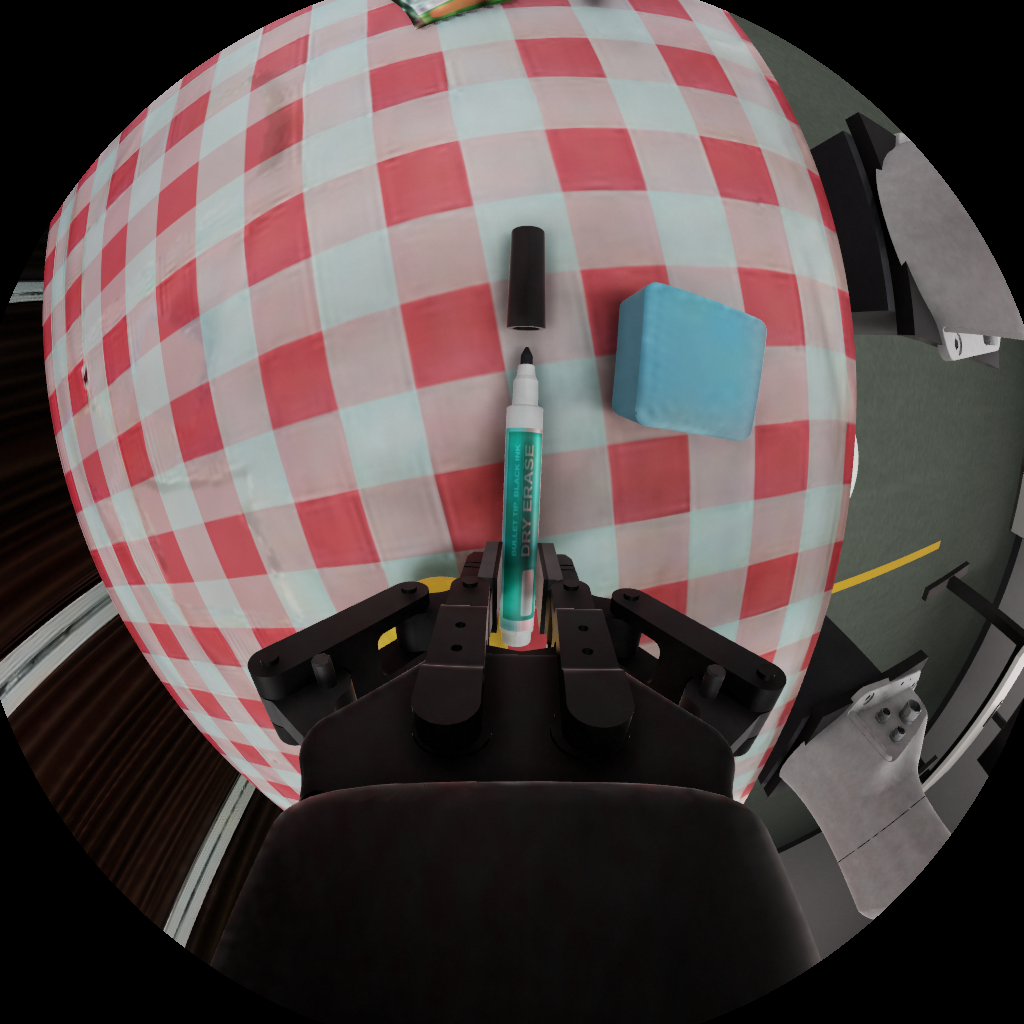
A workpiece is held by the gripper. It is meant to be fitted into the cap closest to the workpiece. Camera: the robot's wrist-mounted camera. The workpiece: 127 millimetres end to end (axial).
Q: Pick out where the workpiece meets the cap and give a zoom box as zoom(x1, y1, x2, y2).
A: zoom(470, 300, 590, 420)
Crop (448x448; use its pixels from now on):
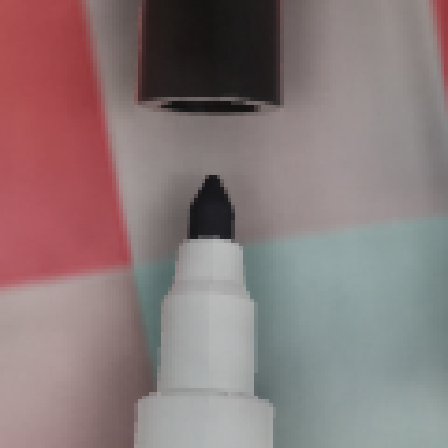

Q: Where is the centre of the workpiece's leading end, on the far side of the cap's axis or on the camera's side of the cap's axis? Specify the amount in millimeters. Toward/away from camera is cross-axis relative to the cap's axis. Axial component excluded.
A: Unclear from this view: somewhere between 8.0 mm to the camera's side and 7.0 mm to the far side. I'd look again from closer, or from another side.

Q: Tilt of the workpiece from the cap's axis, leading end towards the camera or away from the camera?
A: away

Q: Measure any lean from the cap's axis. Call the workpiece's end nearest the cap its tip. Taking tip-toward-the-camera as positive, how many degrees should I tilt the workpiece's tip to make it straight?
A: 14.2 degrees

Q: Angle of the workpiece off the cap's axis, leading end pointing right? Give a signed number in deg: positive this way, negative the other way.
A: 0.4
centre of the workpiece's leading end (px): (213, 176)
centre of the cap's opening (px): (209, 106)
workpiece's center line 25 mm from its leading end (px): (206, 390)
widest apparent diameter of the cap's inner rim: 99 px
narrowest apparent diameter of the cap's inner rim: 12 px
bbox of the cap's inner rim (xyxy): [160, 99, 259, 112]
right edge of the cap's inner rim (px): (259, 108)
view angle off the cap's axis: 82.6°
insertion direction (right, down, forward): [0.02, -0.94, -0.35]
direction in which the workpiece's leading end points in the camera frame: [0.04, -0.99, -0.11]
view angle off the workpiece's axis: 71.3°
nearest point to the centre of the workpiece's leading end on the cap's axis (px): (208, 174)
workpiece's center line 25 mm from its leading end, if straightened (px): (207, 393)
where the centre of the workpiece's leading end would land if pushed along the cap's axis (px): (214, 109)
